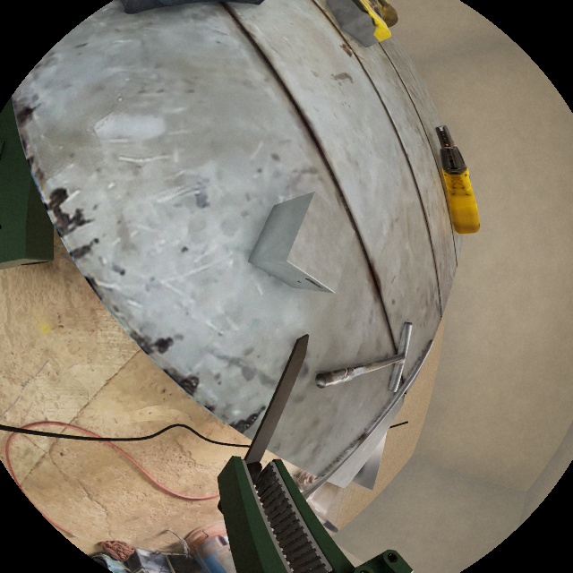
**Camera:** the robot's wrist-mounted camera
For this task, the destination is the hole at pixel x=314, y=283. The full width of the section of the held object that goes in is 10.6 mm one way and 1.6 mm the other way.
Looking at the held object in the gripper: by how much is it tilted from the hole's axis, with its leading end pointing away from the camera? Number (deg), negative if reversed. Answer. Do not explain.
-0.7
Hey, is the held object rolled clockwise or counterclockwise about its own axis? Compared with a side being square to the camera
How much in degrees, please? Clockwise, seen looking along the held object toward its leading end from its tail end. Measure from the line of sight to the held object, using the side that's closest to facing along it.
counterclockwise, 33.7°
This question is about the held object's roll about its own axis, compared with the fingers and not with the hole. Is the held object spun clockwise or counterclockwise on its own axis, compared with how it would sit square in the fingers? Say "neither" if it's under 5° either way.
clockwise
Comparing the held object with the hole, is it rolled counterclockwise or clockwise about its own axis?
clockwise
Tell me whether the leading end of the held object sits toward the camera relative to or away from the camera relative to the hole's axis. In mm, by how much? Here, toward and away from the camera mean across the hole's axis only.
toward, 8.3 mm
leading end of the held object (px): (307, 334)
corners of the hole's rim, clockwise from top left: (304, 278), (309, 278), (323, 288), (319, 287)
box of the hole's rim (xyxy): [304, 278, 323, 288]
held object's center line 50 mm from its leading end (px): (269, 423)
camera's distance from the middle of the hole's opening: 12.5 cm
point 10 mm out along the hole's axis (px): (307, 300)
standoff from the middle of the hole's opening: 27.0 mm
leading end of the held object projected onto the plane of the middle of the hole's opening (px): (325, 283)
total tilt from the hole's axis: 1.0°
